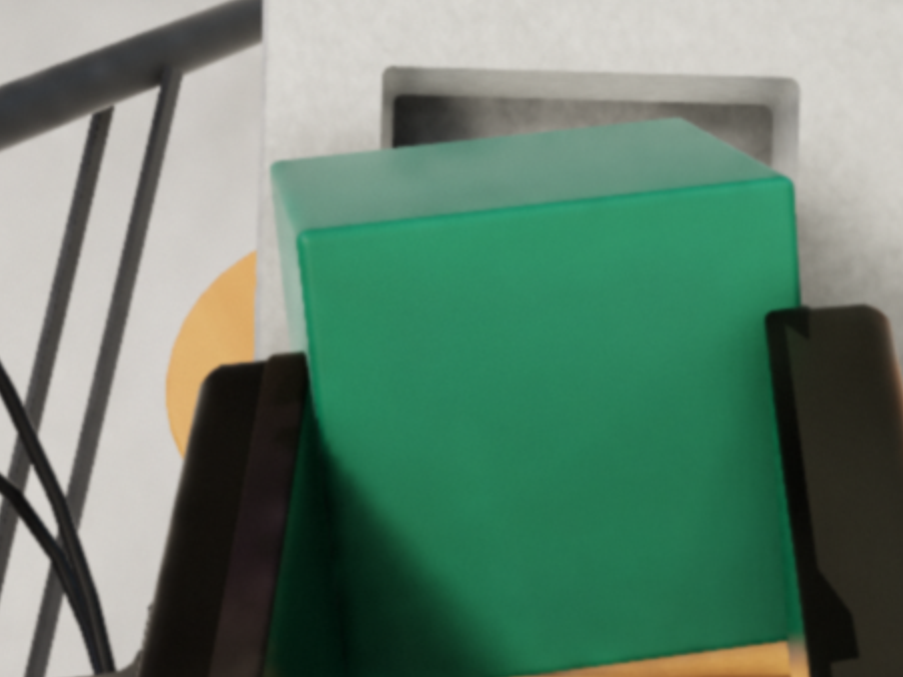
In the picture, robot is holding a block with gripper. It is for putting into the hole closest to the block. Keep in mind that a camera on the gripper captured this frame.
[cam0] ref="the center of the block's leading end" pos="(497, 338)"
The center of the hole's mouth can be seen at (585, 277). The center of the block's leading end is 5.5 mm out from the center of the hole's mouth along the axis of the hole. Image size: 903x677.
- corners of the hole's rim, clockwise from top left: (382, 65), (801, 77), (789, 488), (371, 476)
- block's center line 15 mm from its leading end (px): (529, 386)
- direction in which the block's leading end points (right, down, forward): [-0.14, -0.24, 0.96]
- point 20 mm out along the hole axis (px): (596, 264)
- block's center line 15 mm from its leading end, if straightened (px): (496, 335)
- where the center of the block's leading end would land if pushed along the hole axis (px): (497, 339)

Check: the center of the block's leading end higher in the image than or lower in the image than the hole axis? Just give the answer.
lower

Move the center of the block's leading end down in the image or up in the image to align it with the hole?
up

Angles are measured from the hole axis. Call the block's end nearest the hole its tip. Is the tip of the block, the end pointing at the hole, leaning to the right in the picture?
No

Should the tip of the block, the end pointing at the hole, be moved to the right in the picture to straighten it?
Yes

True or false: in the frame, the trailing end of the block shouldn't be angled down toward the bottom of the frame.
True

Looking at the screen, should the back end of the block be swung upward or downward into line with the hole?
upward

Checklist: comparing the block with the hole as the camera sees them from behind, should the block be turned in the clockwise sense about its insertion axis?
Yes
